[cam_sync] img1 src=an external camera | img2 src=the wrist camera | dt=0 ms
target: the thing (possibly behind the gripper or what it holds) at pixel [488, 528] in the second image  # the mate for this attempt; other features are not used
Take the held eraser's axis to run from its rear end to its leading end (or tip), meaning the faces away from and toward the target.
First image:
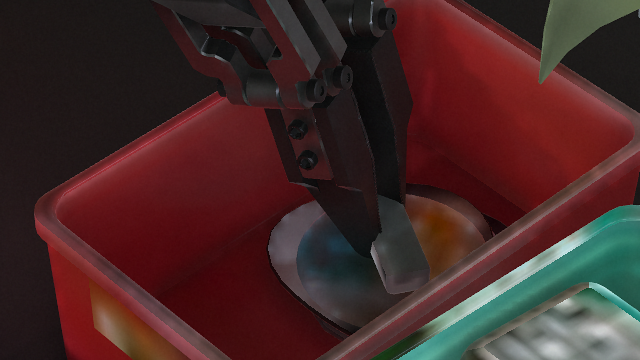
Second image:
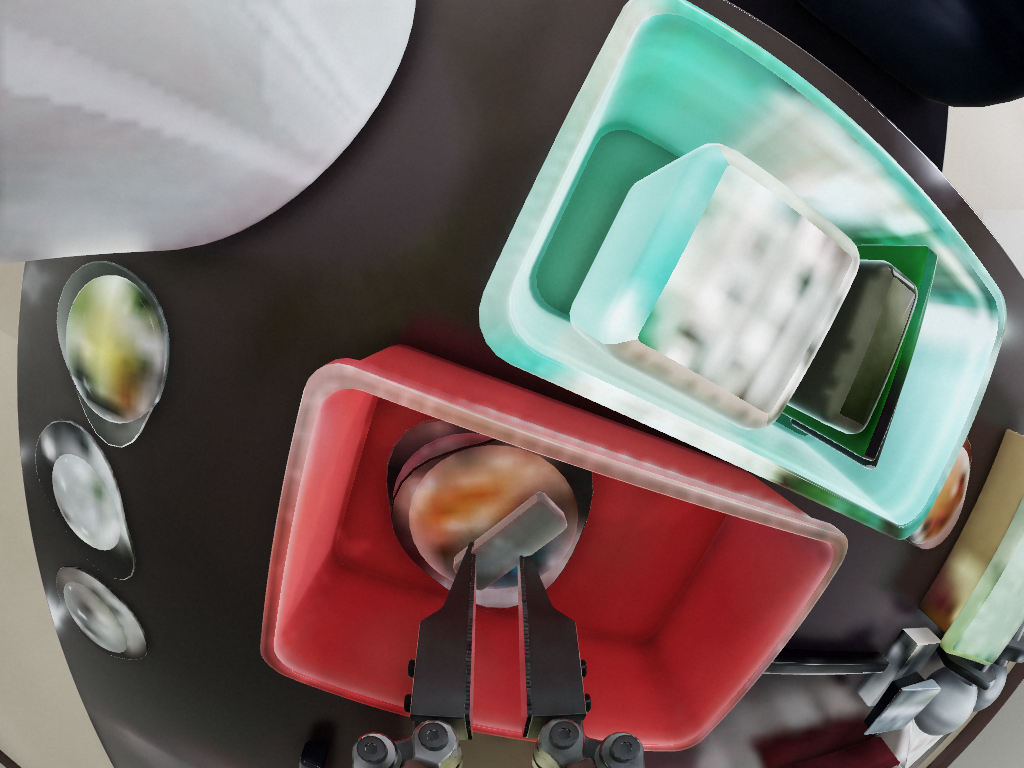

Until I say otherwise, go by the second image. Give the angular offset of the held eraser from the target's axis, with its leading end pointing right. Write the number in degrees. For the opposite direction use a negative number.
0

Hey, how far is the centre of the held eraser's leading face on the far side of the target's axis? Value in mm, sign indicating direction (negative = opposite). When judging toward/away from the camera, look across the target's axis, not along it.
-0.3

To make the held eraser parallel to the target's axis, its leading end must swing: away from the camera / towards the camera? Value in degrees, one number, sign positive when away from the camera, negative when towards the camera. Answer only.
-1
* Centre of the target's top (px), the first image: (397, 248)
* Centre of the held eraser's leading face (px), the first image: (390, 249)
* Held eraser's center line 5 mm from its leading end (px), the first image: (391, 237)
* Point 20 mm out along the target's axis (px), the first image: (399, 197)
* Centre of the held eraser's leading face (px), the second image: (508, 535)
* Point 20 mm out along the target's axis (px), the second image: (488, 564)
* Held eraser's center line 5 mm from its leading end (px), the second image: (509, 543)
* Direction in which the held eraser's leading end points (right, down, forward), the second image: [-0.05, -0.22, 0.98]
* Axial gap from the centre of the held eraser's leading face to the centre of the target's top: 5.1 mm
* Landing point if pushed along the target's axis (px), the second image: (507, 527)
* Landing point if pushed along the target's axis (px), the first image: (389, 262)

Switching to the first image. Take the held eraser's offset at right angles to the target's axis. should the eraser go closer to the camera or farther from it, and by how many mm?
farther from the camera, 5.7 mm

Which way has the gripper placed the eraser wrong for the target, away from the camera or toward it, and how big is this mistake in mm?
Toward the camera, 5.7 mm.

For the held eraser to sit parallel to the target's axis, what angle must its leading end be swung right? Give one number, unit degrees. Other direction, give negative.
1

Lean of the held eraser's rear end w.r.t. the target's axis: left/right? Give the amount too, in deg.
1° right
